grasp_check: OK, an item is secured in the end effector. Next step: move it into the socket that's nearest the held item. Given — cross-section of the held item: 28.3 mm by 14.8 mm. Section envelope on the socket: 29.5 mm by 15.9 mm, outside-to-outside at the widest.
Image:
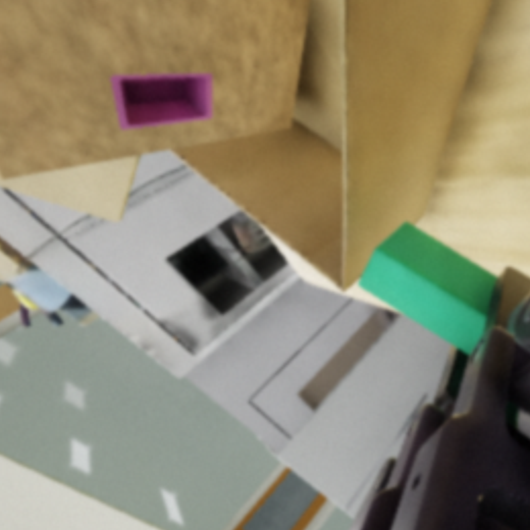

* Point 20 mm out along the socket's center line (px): [206, 129]
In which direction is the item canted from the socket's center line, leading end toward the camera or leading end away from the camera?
Toward
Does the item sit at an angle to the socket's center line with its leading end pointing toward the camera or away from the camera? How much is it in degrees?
6.9° toward
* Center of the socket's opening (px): [168, 100]
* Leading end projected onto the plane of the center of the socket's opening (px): [176, 91]
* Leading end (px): [382, 250]
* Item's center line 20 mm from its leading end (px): [435, 282]
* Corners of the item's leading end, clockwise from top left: [374, 247], [406, 219], [388, 252], [355, 286]
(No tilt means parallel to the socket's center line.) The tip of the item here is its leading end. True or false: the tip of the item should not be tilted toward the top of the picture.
False
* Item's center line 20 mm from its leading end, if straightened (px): [431, 287]
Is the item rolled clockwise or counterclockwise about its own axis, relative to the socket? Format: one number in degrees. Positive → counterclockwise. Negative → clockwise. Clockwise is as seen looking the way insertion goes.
-11.3
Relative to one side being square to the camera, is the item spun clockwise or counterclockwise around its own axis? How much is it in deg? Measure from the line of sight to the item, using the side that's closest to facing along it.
29.1° counterclockwise
